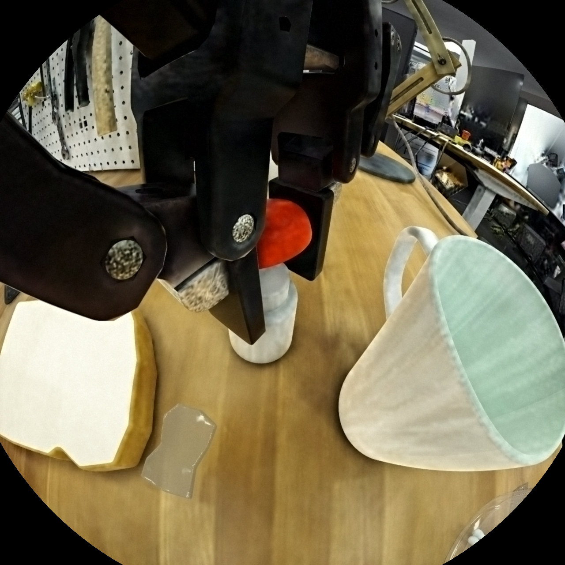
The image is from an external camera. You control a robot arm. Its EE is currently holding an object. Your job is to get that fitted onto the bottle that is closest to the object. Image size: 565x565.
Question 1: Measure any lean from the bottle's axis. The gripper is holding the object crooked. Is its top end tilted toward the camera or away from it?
away
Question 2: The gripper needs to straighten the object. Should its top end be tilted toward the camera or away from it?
toward
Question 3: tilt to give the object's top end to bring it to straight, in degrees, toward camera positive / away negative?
+12°
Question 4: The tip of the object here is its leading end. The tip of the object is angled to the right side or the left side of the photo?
It is angled to the right side.
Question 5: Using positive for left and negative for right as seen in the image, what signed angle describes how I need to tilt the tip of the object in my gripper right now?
16°
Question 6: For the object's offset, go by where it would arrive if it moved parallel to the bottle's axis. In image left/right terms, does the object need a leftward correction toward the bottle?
Yes
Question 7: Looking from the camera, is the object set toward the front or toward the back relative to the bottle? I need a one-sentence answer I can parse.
It is set toward the front.
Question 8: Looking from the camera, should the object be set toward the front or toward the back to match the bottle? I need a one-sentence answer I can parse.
It should be set toward the back.
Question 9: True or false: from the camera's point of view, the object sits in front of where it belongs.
True
